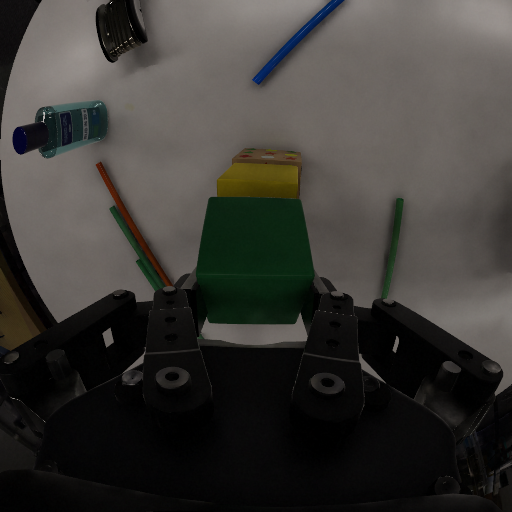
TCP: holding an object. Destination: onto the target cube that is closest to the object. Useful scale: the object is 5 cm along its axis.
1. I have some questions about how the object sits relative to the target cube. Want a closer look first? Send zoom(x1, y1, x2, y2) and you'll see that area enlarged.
zoom(160, 140, 350, 330)
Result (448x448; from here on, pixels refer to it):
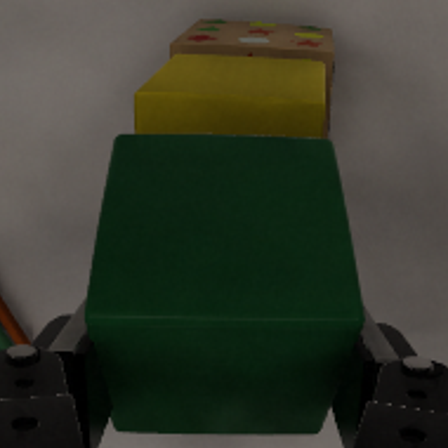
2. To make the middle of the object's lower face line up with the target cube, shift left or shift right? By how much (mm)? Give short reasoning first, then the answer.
Leading end at [220, 207], target cube at [225, 185]
Gap along the axis ≈ 13.0 mm
Pushed straight on, it lands at [228, 186]
Its miss has a component of 3.1 px right
Scale that way ≈ 3.76 px/mm
Offset = 3.1 / 3.76 = 0.8 mm
=> Left, 0.8 mm
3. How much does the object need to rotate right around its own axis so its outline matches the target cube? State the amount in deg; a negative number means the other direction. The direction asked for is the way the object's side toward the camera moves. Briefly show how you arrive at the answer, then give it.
Across its leading end, its midline runs from [123, 205] to [318, 209]
Matched to the target cube, that would run from [123, 208] to [318, 206]
So it's rolled about 3° right
=> -3
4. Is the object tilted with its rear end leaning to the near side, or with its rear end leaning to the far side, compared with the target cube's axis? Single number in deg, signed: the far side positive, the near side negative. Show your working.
Leading end at [220, 207]
50 mm back along its center line: [221, 388]
If it were straight, that would be at [180, 326]
The difference has a component of 57.4 px to the far side
At about 3.99 px/mm, that's 57.4 / 3.99 = 14.4 mm
Its rear end leans asin(14.4 / 50) = 17° that way, so its leading end points to the near side
=> 17
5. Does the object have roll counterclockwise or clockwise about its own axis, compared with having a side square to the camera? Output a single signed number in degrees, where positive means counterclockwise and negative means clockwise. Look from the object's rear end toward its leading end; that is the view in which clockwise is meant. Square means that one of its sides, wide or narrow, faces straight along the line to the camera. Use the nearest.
-2
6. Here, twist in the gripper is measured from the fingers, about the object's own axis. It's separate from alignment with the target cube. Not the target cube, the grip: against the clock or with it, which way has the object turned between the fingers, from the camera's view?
with
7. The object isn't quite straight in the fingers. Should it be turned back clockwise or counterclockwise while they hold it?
It should be turned back counterclockwise, 2 degrees.
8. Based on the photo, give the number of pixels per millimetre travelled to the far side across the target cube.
3.4
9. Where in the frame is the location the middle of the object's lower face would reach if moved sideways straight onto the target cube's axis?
[217, 206]
